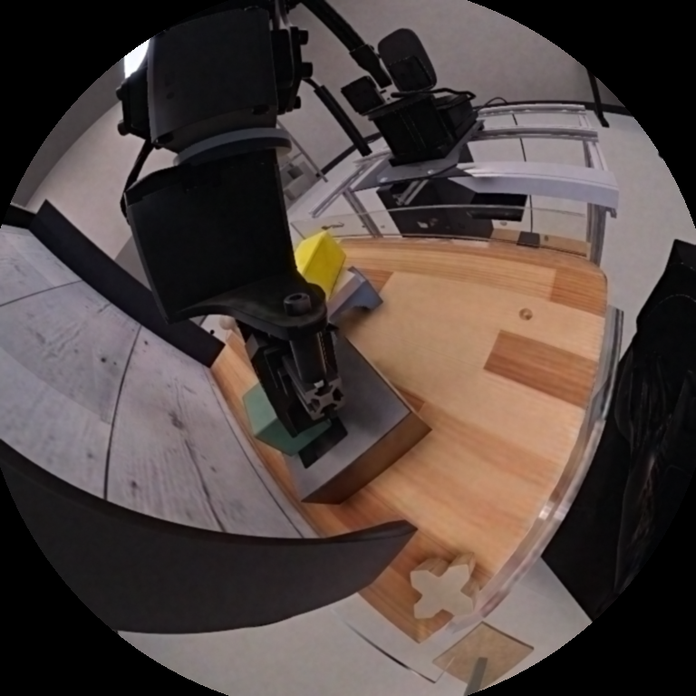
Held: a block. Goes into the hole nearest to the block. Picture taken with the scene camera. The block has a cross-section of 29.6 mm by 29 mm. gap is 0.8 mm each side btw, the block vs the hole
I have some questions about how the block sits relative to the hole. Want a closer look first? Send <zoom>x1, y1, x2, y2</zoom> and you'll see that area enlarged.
<zoom>200, 340, 370, 510</zoom>
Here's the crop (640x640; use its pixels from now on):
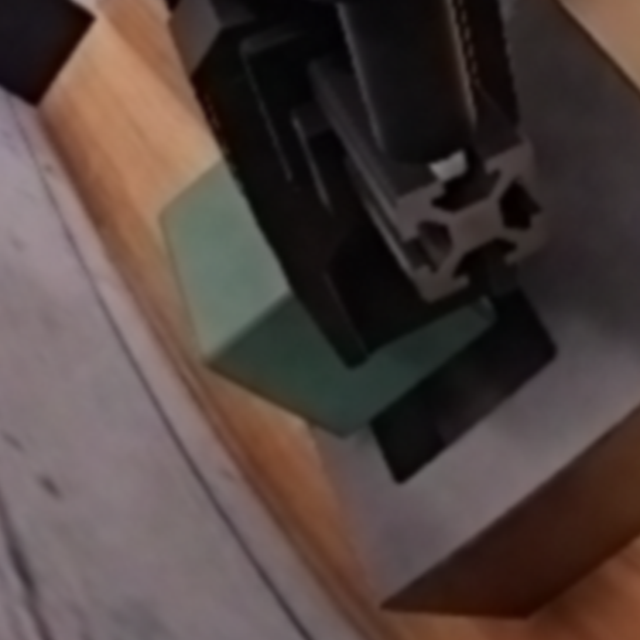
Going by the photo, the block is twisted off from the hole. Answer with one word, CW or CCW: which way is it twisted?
CCW
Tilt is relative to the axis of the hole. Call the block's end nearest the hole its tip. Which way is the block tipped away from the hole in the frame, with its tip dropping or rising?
dropping
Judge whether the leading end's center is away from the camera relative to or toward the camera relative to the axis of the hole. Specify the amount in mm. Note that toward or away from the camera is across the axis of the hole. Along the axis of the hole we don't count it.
Away, 9.0 mm
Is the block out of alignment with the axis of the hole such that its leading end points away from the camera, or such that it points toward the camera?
Away
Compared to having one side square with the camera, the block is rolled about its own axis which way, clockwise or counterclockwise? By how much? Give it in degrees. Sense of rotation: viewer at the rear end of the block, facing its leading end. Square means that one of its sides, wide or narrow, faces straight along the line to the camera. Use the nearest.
Clockwise, 21°
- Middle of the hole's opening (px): (432, 339)
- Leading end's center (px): (383, 312)
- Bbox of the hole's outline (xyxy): [328, 198, 560, 488]
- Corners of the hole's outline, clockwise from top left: (328, 326), (466, 198), (560, 353), (397, 488)
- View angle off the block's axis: 43°
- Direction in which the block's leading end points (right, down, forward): [0.43, 0.60, 0.68]
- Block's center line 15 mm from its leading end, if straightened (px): (310, 279)
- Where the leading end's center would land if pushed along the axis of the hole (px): (393, 317)
